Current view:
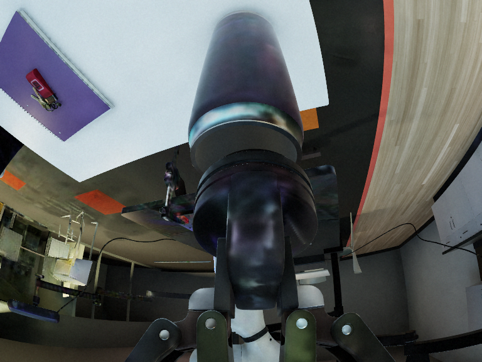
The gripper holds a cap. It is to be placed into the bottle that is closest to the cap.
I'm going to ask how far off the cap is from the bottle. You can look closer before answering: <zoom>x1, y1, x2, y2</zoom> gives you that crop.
<zoom>100, 30, 400, 330</zoom>
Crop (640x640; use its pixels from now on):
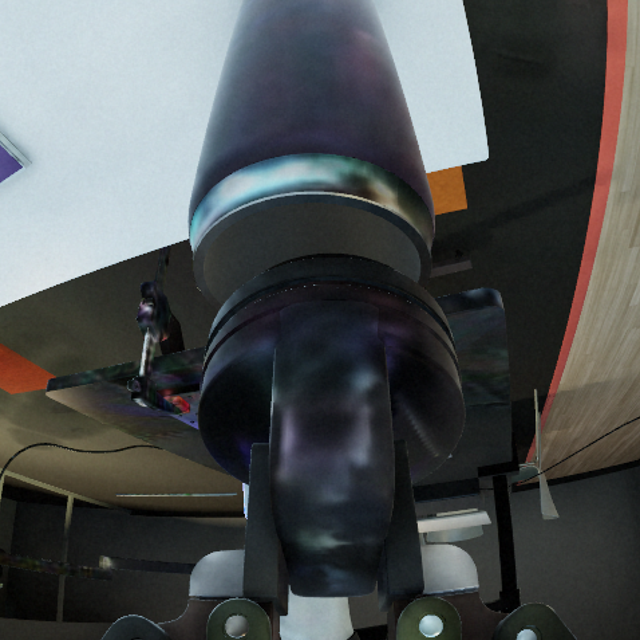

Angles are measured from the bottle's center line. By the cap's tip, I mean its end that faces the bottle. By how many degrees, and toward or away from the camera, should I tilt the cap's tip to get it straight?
21 degrees, toward the camera.

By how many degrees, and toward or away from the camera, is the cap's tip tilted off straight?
21 degrees, away from the camera.

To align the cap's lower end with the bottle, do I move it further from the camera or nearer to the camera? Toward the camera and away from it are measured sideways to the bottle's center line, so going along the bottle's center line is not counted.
Nearer

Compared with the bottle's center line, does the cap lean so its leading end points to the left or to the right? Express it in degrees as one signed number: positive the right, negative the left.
1
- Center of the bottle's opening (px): x=312, y=279
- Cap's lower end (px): x=330, y=345
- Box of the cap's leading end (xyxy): [224, 253, 434, 413]
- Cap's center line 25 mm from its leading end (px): x=331, y=403
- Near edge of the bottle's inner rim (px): x=308, y=201
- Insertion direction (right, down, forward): [0.00, -0.86, 0.50]
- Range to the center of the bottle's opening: 15.2 cm
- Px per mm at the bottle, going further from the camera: 1.8
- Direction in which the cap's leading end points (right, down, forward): [0.03, -0.63, 0.78]
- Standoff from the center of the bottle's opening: 17.3 mm
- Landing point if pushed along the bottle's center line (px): x=328, y=300
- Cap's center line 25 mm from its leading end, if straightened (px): x=332, y=418
